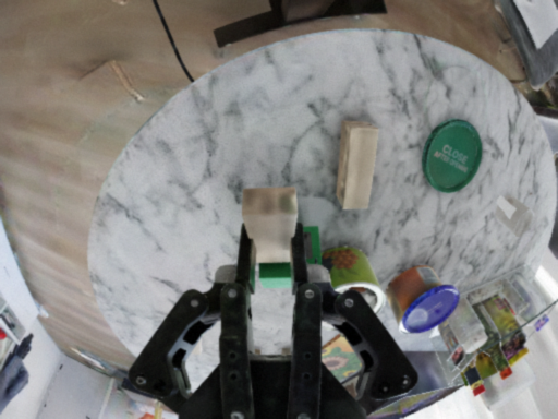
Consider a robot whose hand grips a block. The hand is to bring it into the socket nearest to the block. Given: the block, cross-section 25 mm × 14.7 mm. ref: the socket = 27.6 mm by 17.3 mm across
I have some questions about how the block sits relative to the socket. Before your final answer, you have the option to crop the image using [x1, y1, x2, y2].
[220, 180, 330, 290]
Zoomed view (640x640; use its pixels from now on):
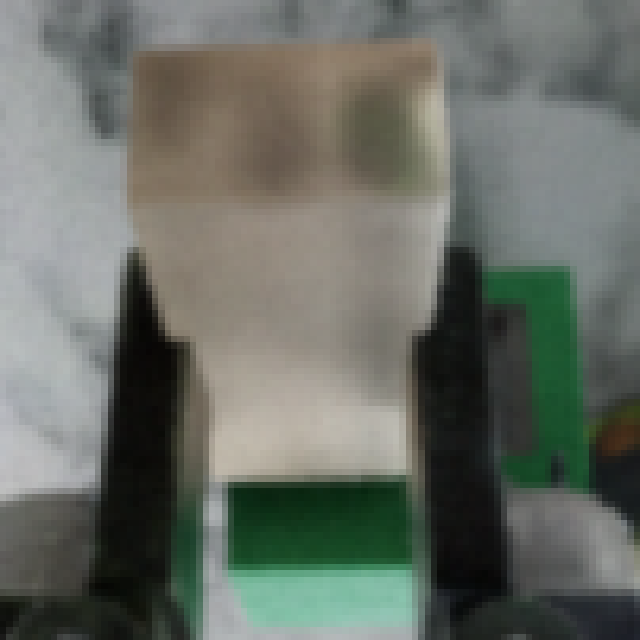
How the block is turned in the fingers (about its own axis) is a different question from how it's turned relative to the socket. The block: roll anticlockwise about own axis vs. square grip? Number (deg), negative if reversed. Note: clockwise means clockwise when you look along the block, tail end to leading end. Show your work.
Across its leading end, its midline runs from (209, 427) to (407, 421)
Square in the fingers, that would run from (209, 425) to (407, 424)
So it's rolled about 1° anticlockwise
Answer: 1
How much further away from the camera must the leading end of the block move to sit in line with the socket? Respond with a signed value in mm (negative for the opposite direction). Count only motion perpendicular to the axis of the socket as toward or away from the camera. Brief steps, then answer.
Leading end at (308, 425), socket at (404, 380)
Gap along the axis ≈ 0.9 mm
Pushed straight in, it lands at (308, 427)
Its miss has a component of 49.2 px nearer to the camera
Scale that way ≈ 7.5 px/mm
Offset = 49.2 / 7.5 = 6.6 mm
Answer: 6.6
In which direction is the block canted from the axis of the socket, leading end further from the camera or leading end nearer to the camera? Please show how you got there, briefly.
If it were straight, the block would be seen about 16° from end-on
It's seen about 18° from end-on
Its tail end leans 18 - 16 = 2° further from the camera, so its leading end points nearer to the camera
Answer: Nearer
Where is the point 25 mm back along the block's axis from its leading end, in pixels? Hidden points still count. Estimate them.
(303, 353)
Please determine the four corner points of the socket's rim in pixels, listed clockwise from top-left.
(296, 319), (507, 314), (515, 442), (297, 447)
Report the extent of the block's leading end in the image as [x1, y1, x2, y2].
[209, 367, 410, 483]
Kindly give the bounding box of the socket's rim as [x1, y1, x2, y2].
[296, 314, 515, 447]
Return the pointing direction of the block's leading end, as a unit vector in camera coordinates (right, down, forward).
[0.00, 0.48, 0.88]
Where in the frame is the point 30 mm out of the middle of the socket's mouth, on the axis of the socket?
(415, 297)
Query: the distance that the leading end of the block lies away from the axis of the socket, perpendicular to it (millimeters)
13.7
